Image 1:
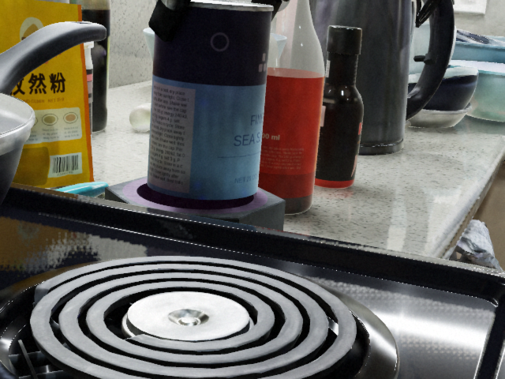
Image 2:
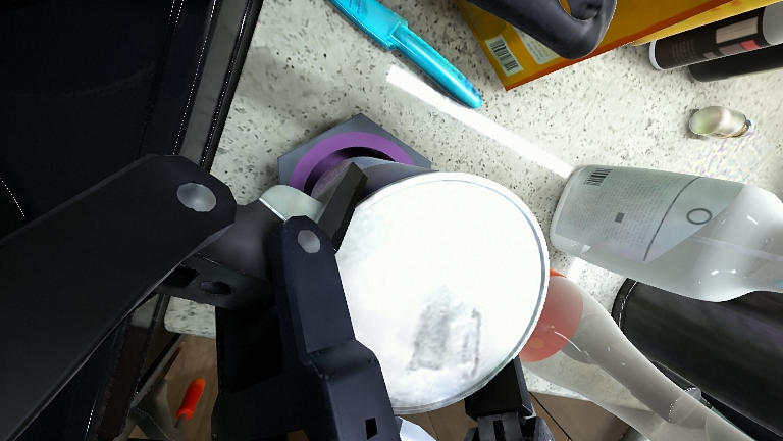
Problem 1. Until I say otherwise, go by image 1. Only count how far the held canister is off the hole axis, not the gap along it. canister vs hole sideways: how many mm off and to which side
4.9 mm, right

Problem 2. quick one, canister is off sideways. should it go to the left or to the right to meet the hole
to the left

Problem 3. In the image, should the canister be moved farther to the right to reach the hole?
No

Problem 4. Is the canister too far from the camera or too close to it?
Too far from the camera, by 2.2 mm.
